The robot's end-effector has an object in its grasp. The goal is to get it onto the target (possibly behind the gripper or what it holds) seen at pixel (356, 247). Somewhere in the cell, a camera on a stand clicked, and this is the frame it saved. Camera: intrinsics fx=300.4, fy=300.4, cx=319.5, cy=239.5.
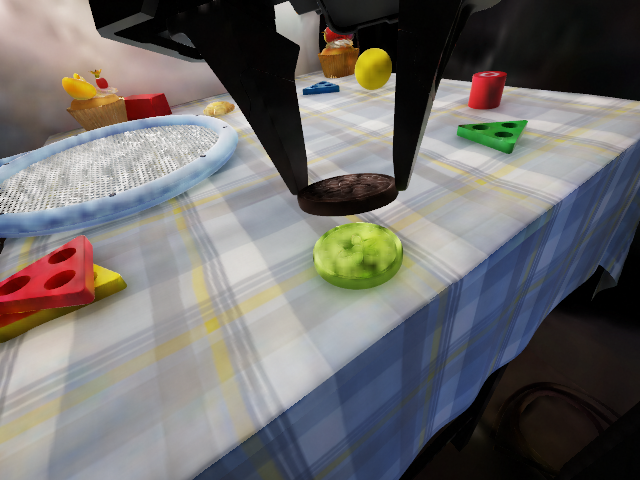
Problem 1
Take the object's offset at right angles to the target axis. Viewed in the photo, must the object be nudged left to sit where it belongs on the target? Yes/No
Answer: No

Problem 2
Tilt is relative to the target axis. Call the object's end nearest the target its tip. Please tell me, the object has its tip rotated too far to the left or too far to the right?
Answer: Too far to the right.

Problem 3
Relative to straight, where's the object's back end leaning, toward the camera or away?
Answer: It's leaning away from the camera.

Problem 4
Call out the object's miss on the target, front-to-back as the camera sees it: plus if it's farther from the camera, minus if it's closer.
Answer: +2.2 mm
